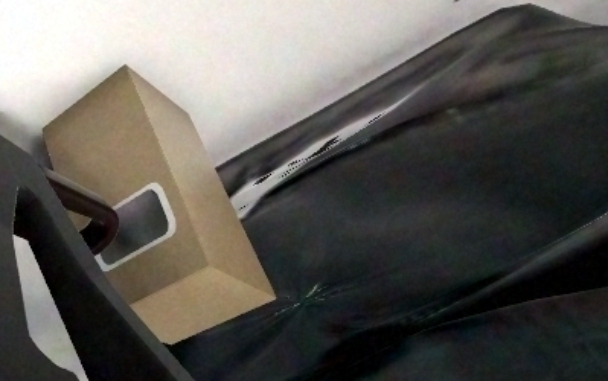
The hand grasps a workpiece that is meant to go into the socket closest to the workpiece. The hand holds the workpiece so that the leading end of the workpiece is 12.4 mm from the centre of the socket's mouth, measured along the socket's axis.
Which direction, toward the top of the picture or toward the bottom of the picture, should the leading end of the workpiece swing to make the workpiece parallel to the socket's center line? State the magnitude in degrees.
1° up
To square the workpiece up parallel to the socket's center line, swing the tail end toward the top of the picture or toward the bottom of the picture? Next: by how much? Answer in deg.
1° down
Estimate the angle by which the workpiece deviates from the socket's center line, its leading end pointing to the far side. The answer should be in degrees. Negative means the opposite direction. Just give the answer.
-1
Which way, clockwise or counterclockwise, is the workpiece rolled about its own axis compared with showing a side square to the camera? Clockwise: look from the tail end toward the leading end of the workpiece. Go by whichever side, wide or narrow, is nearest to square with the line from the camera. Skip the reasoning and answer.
clockwise
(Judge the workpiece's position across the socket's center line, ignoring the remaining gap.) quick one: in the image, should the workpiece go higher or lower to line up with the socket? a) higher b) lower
a
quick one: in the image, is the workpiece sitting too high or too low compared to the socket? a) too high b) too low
b
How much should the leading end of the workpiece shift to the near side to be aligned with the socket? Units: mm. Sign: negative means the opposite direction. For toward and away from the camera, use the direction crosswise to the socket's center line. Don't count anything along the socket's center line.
-4
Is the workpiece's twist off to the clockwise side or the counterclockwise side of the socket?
counterclockwise
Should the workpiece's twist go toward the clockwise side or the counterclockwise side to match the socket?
clockwise
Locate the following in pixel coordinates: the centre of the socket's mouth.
[129, 227]
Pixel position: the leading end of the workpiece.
[104, 236]
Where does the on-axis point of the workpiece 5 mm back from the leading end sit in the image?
[92, 230]
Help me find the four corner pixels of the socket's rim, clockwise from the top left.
[91, 224], [154, 185], [172, 230], [104, 268]
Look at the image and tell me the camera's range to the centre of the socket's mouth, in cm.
17.1 cm
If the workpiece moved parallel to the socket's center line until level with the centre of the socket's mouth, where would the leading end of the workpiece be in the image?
[130, 248]
